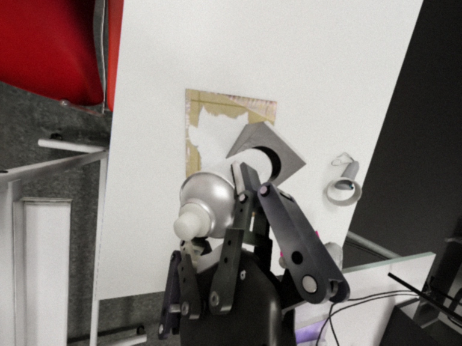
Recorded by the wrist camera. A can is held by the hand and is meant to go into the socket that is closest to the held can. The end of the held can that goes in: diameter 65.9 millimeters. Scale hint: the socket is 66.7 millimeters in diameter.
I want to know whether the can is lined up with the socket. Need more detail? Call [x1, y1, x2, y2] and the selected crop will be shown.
[150, 130, 320, 300]
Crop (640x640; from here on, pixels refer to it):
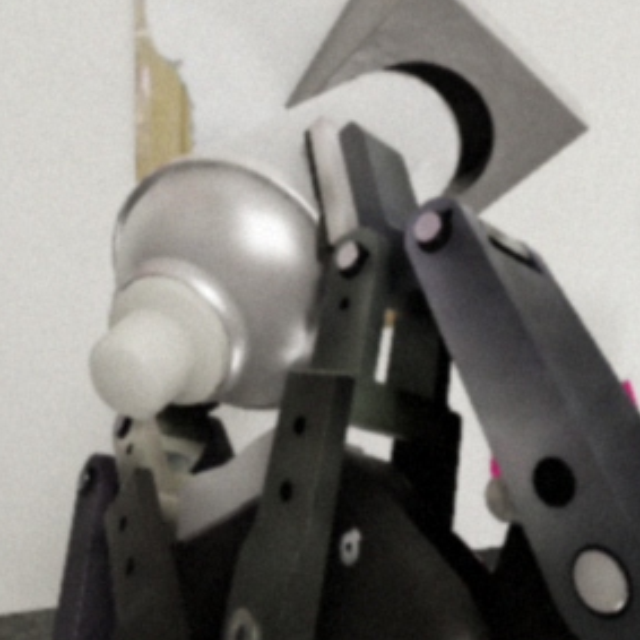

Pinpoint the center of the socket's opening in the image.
(415, 135)

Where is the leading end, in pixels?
(385, 143)

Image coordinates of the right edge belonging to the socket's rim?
(493, 143)

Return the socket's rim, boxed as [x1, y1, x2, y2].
[343, 61, 493, 204]

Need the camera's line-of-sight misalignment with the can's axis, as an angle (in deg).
21°

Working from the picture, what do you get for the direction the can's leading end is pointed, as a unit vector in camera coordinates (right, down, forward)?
[0.38, -0.27, 0.88]

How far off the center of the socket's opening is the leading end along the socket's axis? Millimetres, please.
Hard to tell from this far: probably 0 to 13 mm. A closer look would settle it.

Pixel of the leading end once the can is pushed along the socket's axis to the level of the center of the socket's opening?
(387, 140)

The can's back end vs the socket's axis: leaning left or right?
Left

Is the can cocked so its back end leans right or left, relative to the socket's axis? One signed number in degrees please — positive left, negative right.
+3

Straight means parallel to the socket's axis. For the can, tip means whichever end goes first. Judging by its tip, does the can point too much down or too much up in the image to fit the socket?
down

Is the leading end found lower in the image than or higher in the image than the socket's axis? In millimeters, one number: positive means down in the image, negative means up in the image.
+4
